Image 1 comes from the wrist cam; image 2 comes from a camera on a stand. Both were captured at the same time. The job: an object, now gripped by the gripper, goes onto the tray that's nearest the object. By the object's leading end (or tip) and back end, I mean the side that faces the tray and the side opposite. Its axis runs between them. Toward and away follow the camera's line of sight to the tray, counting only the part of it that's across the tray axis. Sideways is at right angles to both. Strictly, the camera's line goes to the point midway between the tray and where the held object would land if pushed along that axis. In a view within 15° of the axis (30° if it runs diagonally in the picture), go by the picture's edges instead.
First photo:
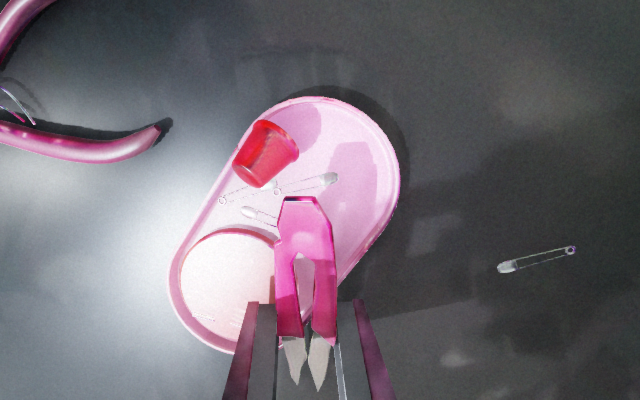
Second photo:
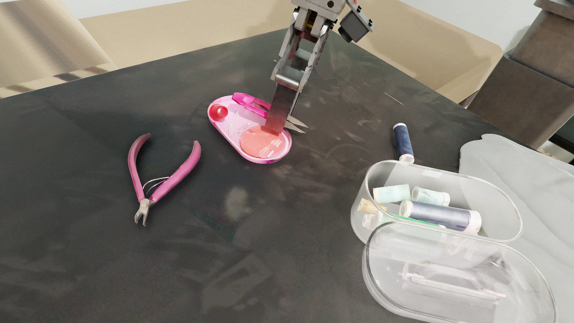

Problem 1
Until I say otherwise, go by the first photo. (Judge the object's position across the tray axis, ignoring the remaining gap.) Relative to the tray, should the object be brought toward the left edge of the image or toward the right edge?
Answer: It should be brought toward the left edge.

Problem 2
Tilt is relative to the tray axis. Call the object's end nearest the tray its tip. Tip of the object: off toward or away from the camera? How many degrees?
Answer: Toward, 12°

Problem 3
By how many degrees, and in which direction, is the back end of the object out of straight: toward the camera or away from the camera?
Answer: 12°, away from the camera

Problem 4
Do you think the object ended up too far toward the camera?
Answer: No

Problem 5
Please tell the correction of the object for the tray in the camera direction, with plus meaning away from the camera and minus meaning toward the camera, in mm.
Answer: -13 mm
